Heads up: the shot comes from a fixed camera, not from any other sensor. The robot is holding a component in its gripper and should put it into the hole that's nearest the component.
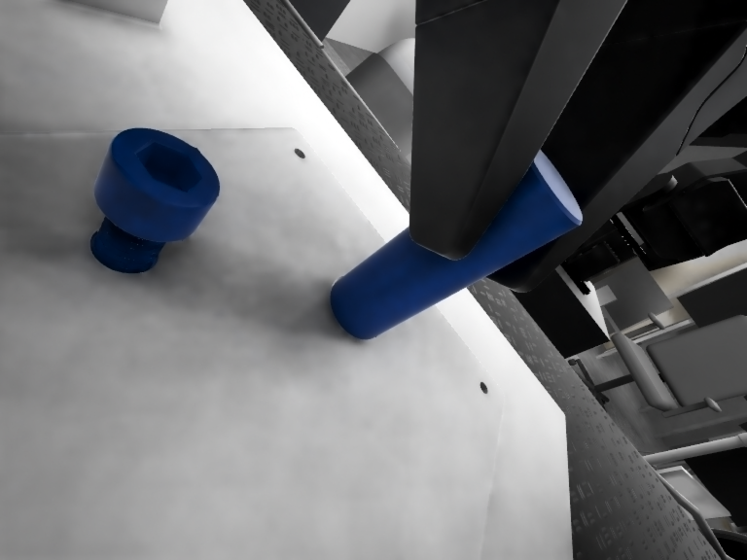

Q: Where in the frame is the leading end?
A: (356, 308)
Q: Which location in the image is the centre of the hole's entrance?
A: (359, 306)
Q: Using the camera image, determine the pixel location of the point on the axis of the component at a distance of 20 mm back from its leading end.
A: (417, 268)
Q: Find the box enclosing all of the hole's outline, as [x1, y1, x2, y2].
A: [331, 276, 384, 337]
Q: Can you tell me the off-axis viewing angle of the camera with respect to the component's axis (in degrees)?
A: 48
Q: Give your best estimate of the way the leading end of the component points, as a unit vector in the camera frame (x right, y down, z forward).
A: [-0.65, 0.45, 0.61]
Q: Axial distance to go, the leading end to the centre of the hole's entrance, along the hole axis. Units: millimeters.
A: 2 mm
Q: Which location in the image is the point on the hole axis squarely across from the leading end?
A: (363, 303)
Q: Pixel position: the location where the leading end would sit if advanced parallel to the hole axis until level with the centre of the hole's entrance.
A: (352, 311)
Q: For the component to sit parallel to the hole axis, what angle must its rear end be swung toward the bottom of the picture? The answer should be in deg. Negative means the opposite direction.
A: -2
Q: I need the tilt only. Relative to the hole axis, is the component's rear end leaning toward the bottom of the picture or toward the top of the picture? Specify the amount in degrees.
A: 2° down
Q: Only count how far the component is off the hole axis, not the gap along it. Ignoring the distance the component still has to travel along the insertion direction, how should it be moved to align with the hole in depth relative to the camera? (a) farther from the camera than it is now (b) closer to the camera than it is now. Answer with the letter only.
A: a
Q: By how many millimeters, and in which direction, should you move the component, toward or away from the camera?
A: 4 mm away from the camera
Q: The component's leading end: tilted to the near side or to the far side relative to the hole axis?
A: far side
